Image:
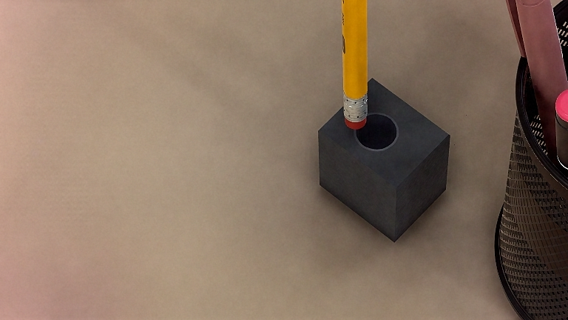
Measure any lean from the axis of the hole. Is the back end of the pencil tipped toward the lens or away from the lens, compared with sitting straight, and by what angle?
Away from the lens, 5.0°
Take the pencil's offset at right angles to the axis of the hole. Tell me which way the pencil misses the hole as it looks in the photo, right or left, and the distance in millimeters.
Left, 6.5 millimeters
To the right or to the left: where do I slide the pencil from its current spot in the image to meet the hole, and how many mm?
To the right, 6.5 mm
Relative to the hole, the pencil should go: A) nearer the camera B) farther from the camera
A
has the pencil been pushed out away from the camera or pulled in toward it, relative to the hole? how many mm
pushed out away from the camera, 0.8 mm
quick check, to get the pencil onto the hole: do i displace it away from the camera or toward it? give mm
toward the camera, 0.8 mm
